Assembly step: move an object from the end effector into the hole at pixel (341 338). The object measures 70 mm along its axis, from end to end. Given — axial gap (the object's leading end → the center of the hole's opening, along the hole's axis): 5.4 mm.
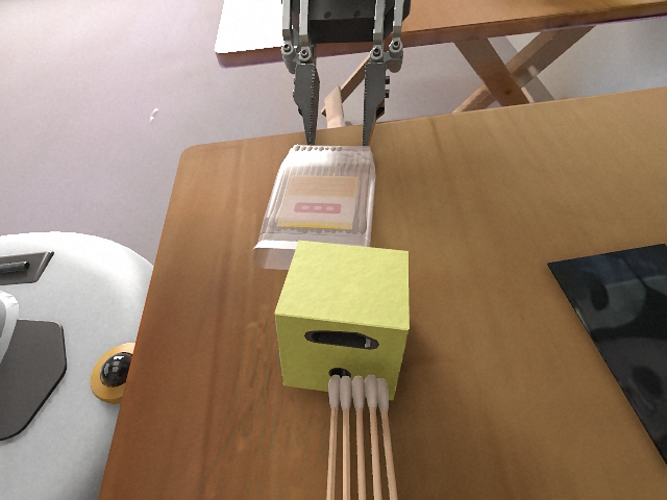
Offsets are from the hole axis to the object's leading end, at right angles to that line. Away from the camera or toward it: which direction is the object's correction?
Toward the camera.
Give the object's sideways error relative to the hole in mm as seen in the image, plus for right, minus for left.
+7.2 mm
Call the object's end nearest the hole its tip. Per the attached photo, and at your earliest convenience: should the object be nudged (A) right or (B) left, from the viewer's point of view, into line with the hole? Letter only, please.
B
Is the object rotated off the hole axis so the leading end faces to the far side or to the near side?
Far side
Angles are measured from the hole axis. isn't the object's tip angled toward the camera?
no
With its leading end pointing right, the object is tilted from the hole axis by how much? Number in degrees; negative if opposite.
-6
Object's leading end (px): (357, 376)
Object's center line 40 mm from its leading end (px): (361, 495)
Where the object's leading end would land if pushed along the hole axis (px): (359, 362)
